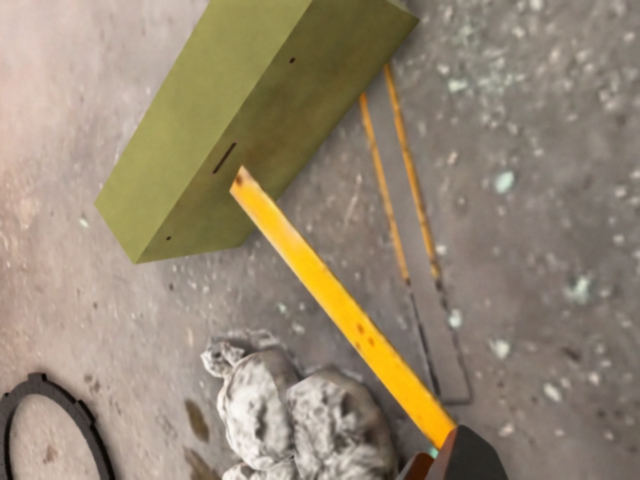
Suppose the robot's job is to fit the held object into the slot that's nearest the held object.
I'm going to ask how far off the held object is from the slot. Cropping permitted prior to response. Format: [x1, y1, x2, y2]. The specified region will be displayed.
[170, 120, 330, 280]
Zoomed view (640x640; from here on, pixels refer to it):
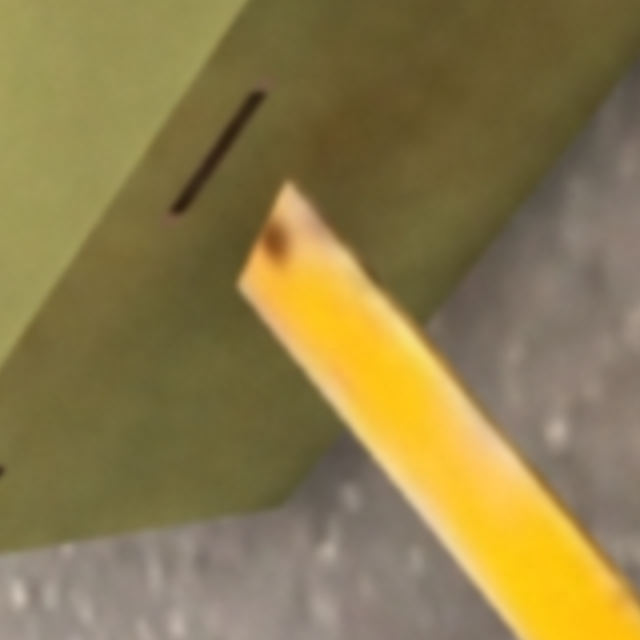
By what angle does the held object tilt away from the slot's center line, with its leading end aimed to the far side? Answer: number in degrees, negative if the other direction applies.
-1
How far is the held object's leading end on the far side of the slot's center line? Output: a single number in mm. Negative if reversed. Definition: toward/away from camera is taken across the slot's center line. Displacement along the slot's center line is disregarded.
4.6
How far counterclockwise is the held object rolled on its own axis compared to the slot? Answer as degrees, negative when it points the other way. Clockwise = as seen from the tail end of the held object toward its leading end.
14
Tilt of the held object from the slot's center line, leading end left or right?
left
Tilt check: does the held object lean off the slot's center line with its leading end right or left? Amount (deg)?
left, 2°
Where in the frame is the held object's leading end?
(264, 231)
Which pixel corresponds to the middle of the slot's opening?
(217, 153)
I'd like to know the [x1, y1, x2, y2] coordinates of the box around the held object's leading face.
[234, 175, 296, 284]
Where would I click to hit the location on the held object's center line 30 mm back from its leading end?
(512, 532)
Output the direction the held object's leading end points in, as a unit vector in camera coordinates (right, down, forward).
[-0.62, -0.73, 0.28]
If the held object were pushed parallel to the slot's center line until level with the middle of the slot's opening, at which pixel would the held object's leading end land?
(228, 185)
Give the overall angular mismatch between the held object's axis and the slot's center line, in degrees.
2°
